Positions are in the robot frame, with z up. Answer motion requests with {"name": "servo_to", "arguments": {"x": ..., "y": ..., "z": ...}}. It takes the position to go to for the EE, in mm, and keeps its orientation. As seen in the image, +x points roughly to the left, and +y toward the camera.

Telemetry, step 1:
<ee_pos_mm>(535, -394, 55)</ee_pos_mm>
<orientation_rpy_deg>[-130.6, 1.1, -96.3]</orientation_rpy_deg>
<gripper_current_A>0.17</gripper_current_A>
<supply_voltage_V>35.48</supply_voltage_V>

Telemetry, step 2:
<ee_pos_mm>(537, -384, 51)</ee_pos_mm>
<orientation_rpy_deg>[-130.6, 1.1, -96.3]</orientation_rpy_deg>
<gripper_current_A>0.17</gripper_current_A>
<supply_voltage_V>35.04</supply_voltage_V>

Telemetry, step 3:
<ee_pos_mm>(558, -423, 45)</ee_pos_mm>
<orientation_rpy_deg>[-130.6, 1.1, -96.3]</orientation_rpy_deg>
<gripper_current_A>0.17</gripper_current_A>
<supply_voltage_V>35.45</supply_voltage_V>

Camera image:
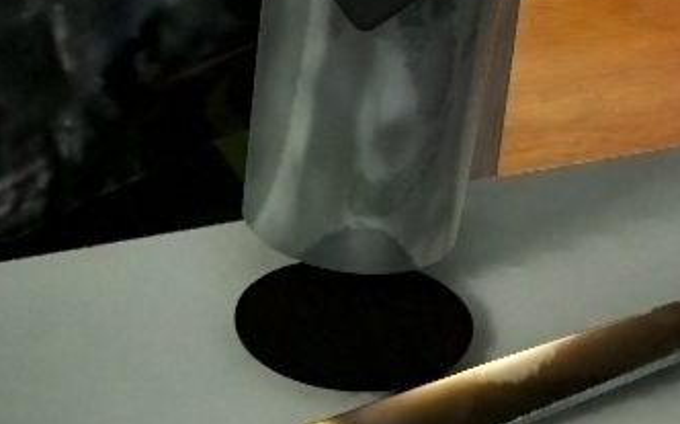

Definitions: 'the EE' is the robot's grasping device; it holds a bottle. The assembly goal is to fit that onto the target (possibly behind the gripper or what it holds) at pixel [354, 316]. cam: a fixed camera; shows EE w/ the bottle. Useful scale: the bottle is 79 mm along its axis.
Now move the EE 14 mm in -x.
{"name": "servo_to", "arguments": {"x": 544, "y": -423, "z": 45}}
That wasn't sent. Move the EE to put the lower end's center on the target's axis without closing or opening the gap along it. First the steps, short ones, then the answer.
Now at (558, -423, 45)
Move by (-1, 22, 0)
x: 558 - 1 = 557
y: -423 + 22 = -401
z: 45 + 0 = 45
=> {"name": "servo_to", "arguments": {"x": 557, "y": -401, "z": 45}}
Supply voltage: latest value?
35.45 V
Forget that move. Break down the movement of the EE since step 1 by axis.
(23, -29, -10)
